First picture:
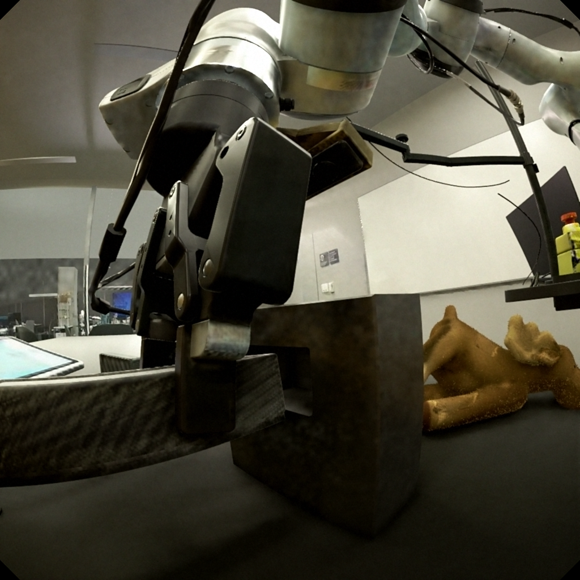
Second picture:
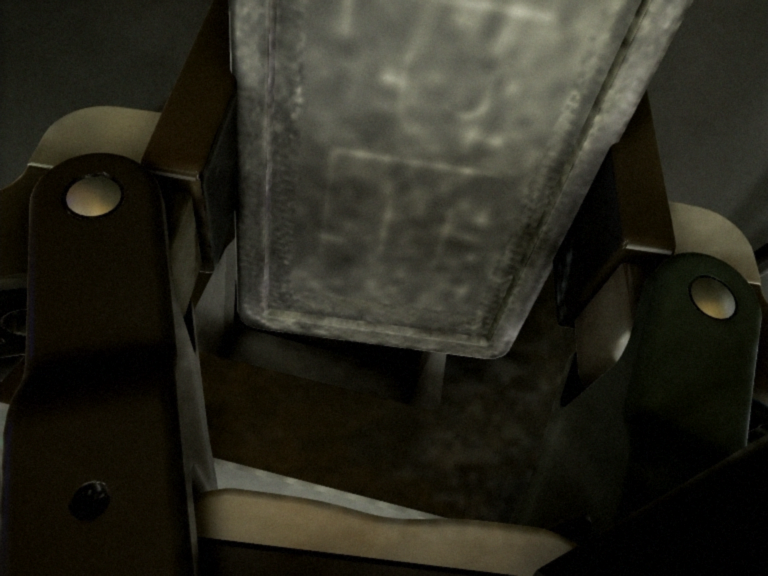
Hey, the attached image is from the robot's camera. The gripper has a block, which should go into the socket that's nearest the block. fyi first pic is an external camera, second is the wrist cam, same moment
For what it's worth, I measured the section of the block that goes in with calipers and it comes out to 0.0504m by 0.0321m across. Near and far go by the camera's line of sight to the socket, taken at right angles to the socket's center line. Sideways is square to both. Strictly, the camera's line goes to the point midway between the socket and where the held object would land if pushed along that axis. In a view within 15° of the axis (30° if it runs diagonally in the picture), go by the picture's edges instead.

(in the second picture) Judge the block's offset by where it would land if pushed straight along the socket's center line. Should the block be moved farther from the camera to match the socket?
No
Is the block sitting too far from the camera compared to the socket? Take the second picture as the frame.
Yes
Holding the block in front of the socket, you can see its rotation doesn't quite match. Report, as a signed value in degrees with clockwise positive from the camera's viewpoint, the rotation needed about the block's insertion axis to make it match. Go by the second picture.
+6 degrees
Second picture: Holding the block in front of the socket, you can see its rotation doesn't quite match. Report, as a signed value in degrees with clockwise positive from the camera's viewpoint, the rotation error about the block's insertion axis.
-6 degrees
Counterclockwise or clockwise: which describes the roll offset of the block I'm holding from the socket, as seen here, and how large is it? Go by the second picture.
Counterclockwise, 6°.
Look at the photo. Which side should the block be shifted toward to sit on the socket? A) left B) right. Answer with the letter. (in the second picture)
A
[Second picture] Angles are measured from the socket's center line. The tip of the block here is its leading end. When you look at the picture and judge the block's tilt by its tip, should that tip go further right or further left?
The tip should go further left.
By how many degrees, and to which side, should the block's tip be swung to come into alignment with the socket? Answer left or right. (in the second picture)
3 degrees, left
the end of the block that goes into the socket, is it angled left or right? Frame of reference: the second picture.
right
